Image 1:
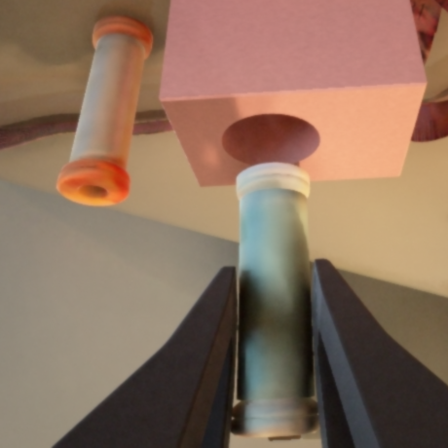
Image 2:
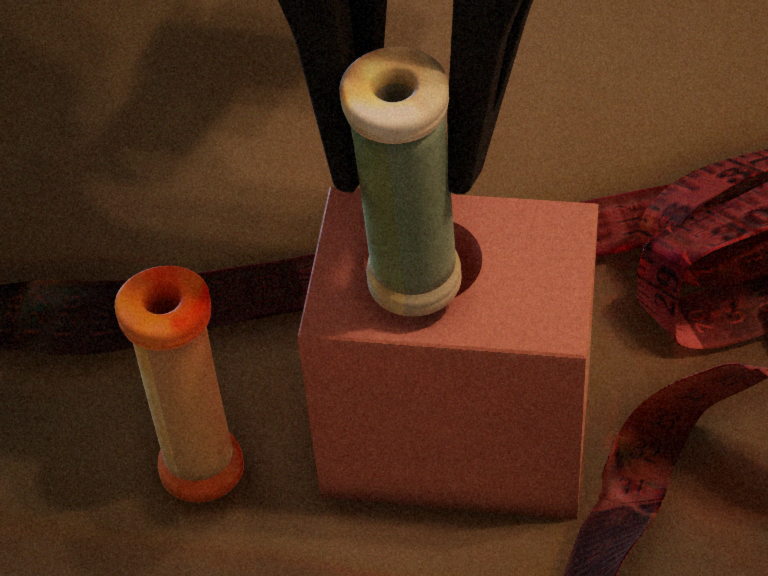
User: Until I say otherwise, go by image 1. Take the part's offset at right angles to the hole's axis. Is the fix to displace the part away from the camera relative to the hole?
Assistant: No
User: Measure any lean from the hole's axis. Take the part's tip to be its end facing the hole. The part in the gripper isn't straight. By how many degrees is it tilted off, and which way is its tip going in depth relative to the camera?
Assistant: 5°, tip toward the camera
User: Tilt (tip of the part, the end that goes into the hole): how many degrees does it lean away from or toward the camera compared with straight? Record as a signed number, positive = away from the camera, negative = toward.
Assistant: -5°
